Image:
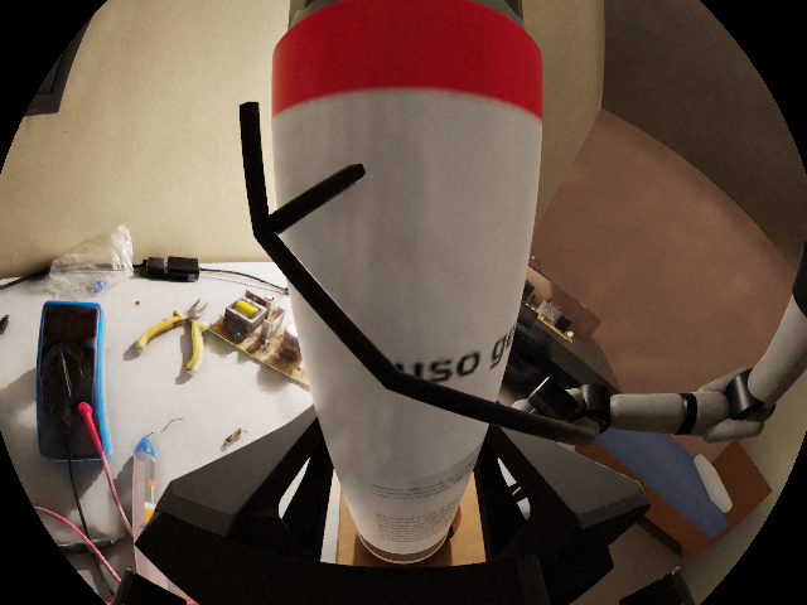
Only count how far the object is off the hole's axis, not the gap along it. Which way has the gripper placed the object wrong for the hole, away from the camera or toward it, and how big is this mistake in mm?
Toward the camera, 11.0 mm.
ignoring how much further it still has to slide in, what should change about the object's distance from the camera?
make it farther
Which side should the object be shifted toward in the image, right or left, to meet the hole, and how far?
Right, 7.8 mm
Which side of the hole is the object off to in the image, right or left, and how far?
Left, 7.8 mm
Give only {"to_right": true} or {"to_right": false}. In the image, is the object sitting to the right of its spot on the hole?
{"to_right": false}
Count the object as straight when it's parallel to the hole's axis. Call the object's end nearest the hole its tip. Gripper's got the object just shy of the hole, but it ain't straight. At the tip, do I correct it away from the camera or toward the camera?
Toward
